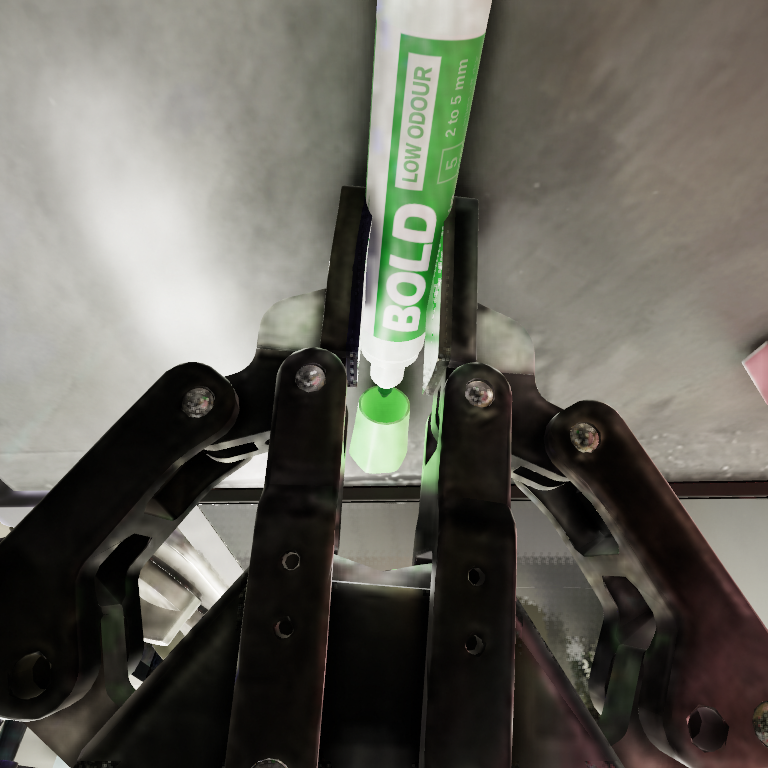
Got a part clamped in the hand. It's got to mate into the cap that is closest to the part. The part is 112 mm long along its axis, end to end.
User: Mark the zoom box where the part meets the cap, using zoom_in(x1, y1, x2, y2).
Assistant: zoom_in(310, 310, 450, 450)
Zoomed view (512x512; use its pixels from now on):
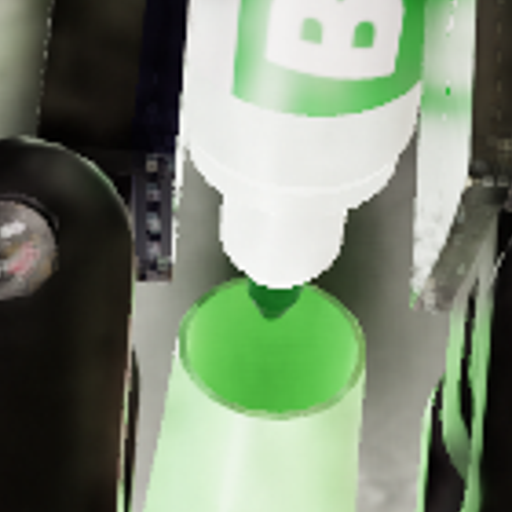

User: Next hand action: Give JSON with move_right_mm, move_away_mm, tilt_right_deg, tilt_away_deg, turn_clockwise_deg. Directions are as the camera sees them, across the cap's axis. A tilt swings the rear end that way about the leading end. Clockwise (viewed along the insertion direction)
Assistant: {"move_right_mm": 0.4, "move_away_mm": -1.9, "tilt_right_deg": 0, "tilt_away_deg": 0, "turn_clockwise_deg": 0}

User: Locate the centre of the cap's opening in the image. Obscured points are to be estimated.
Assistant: [272, 345]

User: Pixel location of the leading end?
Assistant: [271, 313]

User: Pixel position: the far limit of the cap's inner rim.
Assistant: [280, 282]

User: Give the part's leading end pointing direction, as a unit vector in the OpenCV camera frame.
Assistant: [-0.08, 0.67, 0.74]

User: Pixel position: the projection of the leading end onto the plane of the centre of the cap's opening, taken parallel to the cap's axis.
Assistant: [269, 326]

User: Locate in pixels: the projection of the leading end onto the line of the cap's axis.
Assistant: [273, 332]

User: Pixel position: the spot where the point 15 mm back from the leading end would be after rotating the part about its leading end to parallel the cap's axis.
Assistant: [288, 181]

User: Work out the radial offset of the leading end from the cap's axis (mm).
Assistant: 2.0
